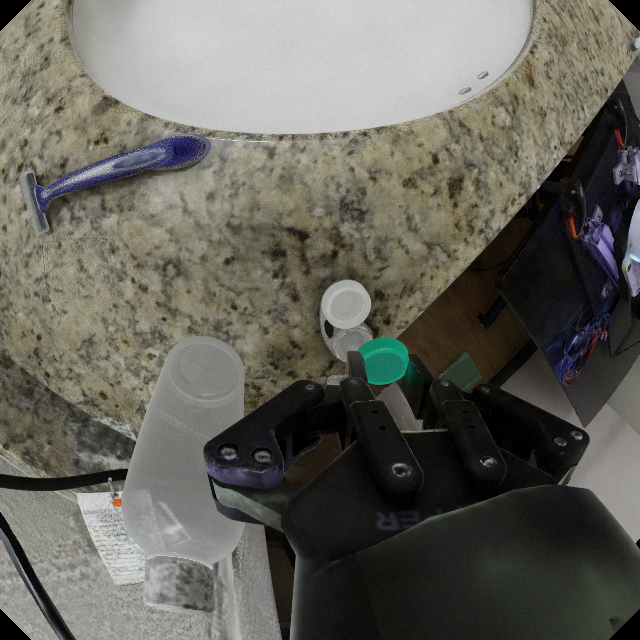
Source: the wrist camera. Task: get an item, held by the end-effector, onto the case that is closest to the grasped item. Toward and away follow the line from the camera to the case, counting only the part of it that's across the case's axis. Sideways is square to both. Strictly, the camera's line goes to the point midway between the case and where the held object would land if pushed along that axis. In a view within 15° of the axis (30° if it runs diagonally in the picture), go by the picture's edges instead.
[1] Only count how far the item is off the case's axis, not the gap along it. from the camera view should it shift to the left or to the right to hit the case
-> to the left
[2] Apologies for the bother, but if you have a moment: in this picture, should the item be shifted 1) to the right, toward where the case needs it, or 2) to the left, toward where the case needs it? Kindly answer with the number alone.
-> 2
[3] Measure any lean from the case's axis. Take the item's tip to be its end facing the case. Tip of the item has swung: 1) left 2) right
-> 2
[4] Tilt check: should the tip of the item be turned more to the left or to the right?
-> left
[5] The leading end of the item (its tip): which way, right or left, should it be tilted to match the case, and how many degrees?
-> Left, 16.9°
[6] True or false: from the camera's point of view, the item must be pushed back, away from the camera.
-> True
